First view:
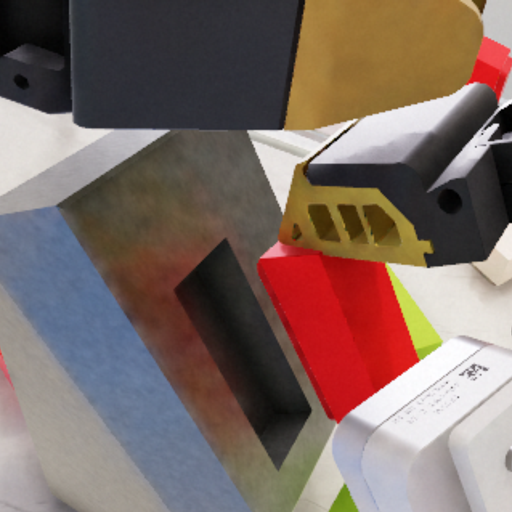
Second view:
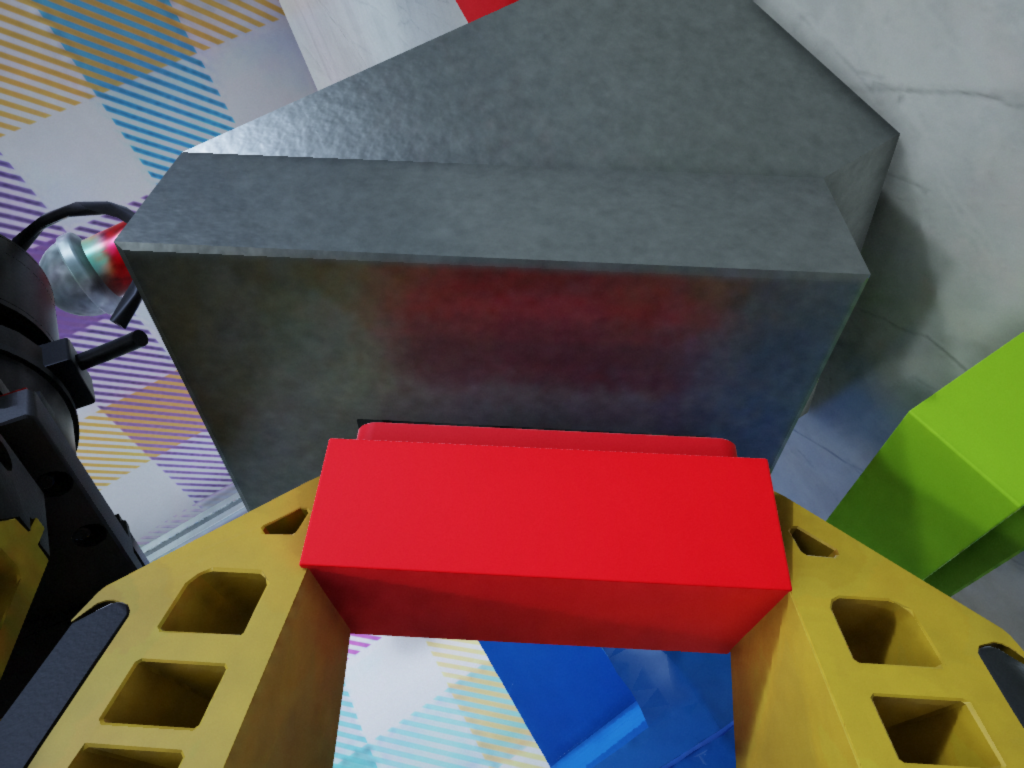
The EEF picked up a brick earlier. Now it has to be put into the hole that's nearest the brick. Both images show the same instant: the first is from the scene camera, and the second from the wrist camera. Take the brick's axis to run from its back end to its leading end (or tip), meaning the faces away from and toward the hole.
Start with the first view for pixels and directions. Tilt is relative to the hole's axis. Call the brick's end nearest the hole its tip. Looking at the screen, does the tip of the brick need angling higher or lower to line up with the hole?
Lower

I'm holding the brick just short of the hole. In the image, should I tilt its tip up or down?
Down

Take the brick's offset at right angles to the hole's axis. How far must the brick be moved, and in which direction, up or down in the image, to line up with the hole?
7.3 mm down

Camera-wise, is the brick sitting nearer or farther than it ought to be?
farther

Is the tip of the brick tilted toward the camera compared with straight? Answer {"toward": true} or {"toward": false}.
{"toward": false}

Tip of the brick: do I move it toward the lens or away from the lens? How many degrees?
Toward the lens, 6°
